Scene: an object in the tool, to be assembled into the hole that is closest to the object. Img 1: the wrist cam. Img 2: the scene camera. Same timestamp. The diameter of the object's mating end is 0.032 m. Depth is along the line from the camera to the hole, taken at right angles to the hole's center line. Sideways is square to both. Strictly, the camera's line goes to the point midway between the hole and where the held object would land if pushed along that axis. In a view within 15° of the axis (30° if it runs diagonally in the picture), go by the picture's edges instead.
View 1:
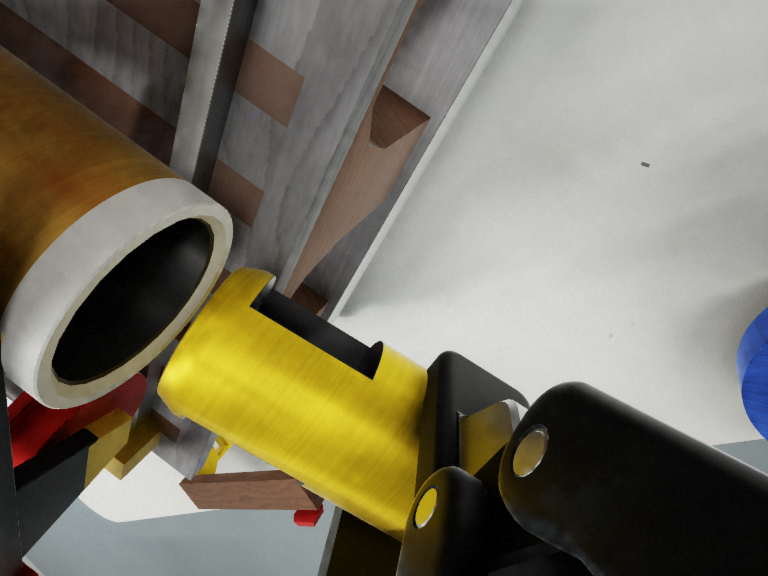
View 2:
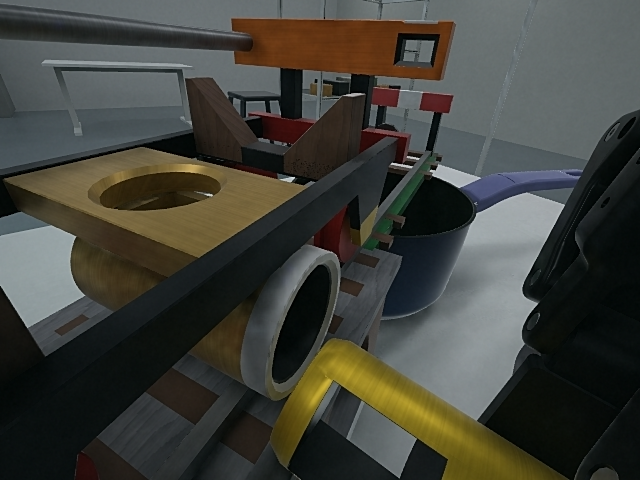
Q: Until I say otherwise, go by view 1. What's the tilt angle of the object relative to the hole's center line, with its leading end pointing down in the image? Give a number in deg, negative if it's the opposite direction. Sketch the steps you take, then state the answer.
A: Leading end at [202, 328]
30 mm back along its center line: [334, 405]
If it were straight, that would be at [327, 418]
The difference has a component of 15.2 px up in the image
At about 5.26 px/mm, that's 15.2 / 5.26 = 2.9 mm
Its rear end leans asin(2.9 / 30) = 6° that way, so its leading end points down in the image
Final answer: 6
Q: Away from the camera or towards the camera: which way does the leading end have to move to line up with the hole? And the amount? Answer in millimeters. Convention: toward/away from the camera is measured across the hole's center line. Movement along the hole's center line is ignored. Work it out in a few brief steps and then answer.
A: View 1: leading end at [202, 328], hole at [147, 306]
View 2: leading end at [304, 387], hole at [309, 322]
Let g be the gap along the axis, d the offset away from view 1's camera, and s the offset downward in view 1
s ≈ -2.5 mm
In view 1 it looks 10.2 mm out along the axis: 0.93 g + 0.37 d + 0.01 s = 10.2
In view 2 it looks 15.1 mm across the axis (down is positive): 1.0 d - 0.09 s = 15.1
Solving: g = 5.1 mm, d = 14.9 mm
Final answer: 14.9 mm towards
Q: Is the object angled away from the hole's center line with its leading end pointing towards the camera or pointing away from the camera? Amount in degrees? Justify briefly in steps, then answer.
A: If it were straight, the object would be seen about 74° from end-on
It's seen about 82° from end-on
Its rear end leans 82 - 74 = 8° away from the camera, so its leading end points towards the camera
Final answer: 8° towards
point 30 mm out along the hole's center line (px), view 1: [294, 413]
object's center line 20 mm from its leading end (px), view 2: [373, 437]
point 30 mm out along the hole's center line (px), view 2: [419, 371]
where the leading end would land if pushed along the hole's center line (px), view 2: [287, 378]
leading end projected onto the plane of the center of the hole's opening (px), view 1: [181, 313]
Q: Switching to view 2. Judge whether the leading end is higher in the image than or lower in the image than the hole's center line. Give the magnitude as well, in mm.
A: 15.0 mm lower
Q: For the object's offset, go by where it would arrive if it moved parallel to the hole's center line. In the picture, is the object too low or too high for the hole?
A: It's too low in the picture.
